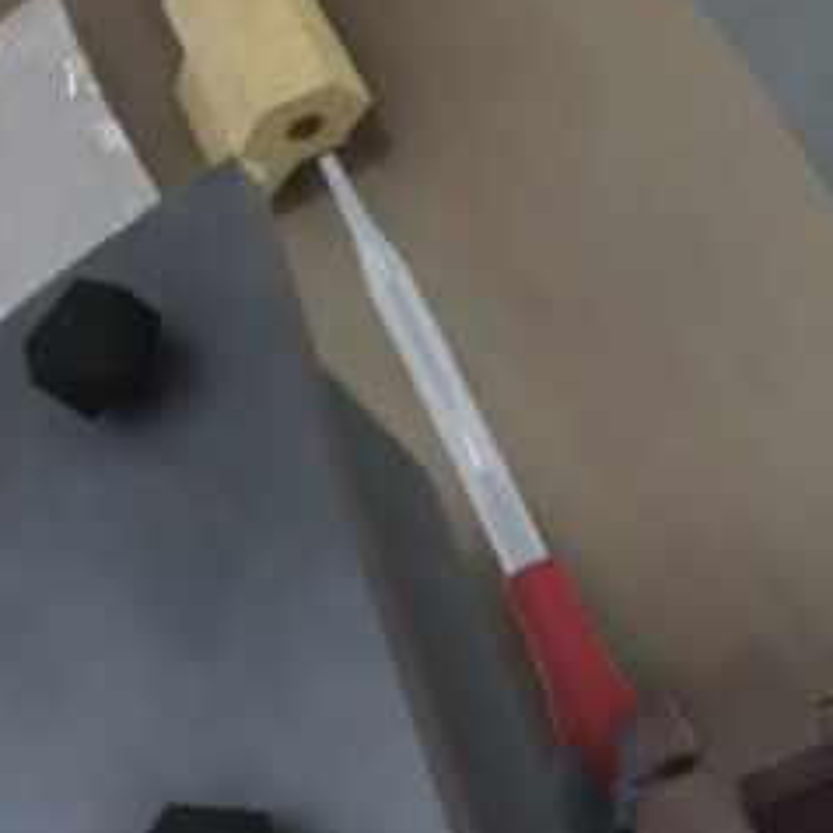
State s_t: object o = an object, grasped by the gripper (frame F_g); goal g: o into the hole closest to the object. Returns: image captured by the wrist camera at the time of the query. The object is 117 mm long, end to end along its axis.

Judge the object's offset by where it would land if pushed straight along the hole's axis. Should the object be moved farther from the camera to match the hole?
No
